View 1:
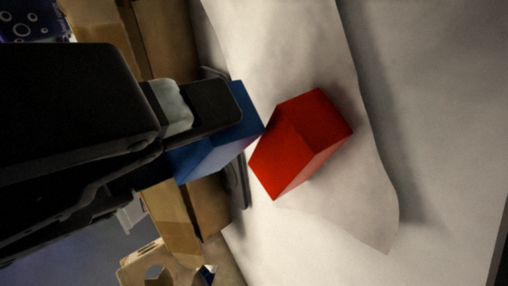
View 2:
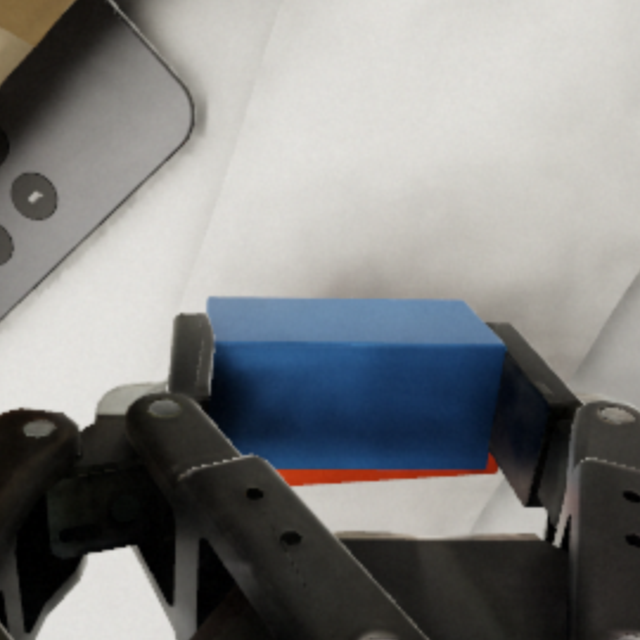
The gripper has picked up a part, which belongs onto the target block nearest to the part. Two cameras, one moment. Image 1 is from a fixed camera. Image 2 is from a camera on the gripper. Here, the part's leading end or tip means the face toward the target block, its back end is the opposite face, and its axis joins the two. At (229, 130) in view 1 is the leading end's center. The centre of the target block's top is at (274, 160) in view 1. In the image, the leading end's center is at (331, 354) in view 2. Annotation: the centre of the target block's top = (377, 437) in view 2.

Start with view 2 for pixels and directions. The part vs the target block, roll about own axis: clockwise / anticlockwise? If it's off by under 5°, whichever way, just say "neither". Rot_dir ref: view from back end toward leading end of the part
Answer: clockwise
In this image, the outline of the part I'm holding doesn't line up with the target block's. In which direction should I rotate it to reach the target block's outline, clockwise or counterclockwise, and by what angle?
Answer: Counterclockwise, 11°.
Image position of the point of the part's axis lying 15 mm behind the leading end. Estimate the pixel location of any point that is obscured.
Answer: (341, 381)
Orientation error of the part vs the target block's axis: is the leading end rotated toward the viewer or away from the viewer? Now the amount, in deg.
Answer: away, 4°
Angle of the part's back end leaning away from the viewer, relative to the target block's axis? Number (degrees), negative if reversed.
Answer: -4
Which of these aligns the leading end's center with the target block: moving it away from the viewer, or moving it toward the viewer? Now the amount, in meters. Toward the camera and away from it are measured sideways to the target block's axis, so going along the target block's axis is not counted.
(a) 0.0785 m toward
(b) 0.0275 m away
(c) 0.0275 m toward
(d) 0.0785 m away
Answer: b
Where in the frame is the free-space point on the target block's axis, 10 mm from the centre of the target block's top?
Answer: (378, 460)
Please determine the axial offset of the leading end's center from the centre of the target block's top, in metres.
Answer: 0.0075 m
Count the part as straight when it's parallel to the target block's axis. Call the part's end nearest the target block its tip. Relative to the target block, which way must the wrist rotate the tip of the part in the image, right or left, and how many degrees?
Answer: Right, 10 degrees
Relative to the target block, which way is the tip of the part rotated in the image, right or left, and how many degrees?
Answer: Left, 10 degrees
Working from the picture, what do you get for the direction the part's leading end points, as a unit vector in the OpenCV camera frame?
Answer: [-0.03, -0.38, 0.92]
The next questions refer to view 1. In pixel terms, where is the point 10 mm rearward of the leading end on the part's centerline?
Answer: (213, 135)
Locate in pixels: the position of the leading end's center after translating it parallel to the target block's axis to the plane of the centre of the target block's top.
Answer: (240, 125)
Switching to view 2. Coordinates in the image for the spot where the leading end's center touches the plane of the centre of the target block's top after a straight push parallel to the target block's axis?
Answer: (332, 340)
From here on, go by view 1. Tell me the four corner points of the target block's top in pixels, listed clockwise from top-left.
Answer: (275, 103), (316, 155), (272, 202), (246, 163)
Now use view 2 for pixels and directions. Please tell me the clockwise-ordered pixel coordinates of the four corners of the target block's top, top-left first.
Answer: (253, 399), (497, 379), (500, 475), (270, 490)
